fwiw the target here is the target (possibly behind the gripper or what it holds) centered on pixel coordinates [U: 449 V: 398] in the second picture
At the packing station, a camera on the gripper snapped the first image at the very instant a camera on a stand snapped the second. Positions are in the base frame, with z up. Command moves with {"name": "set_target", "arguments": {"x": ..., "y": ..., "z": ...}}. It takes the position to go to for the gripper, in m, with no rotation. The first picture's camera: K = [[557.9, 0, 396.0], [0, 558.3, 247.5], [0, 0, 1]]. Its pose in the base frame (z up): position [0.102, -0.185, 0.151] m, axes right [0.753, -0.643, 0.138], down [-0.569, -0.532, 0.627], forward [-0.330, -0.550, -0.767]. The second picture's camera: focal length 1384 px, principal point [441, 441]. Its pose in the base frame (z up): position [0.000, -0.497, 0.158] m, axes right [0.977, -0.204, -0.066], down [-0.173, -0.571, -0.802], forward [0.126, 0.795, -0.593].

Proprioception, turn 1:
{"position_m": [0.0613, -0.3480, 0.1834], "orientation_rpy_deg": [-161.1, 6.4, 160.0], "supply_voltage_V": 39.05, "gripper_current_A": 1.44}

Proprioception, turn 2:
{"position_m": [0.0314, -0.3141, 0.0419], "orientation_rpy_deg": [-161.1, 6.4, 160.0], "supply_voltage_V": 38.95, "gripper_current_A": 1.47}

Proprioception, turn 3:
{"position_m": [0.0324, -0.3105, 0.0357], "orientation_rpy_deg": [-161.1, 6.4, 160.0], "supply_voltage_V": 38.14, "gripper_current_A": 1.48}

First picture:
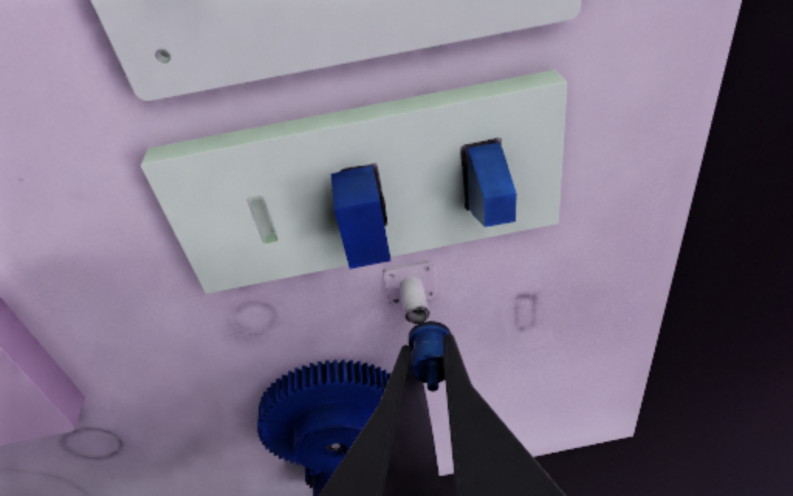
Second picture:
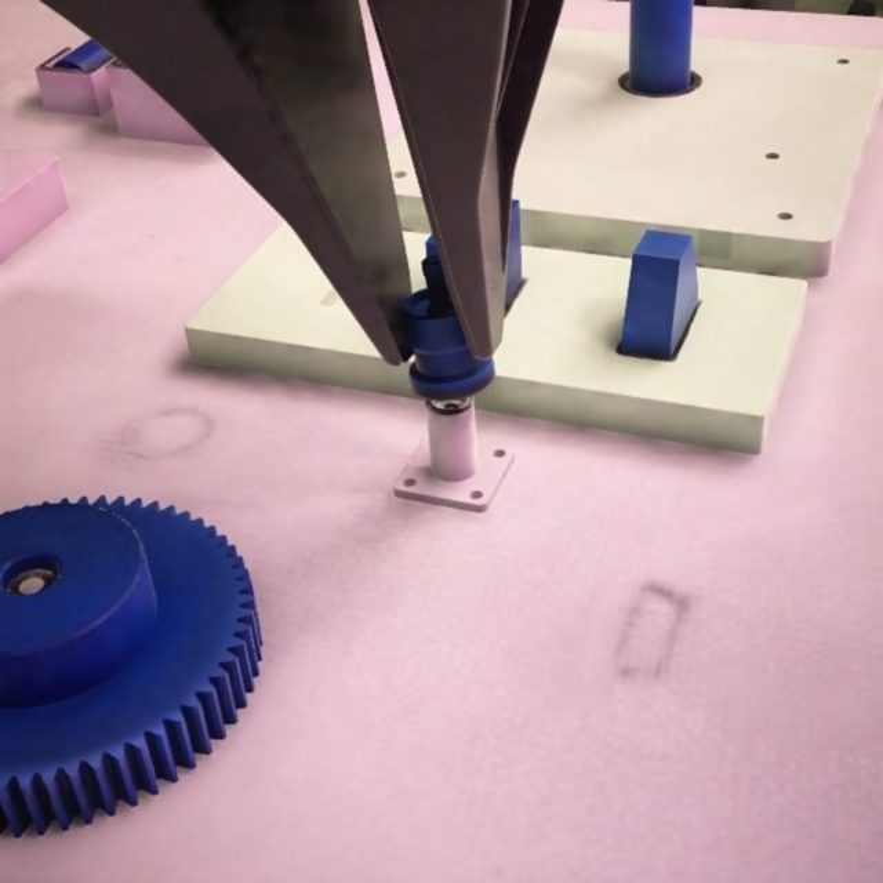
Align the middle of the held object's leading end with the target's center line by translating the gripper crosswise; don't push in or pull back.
{"name": "set_target", "arguments": {"x": 0.0323, "y": -0.3059, "z": 0.0357}}
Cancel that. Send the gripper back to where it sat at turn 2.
{"name": "set_target", "arguments": {"x": 0.0314, "y": -0.3141, "z": 0.0419}}
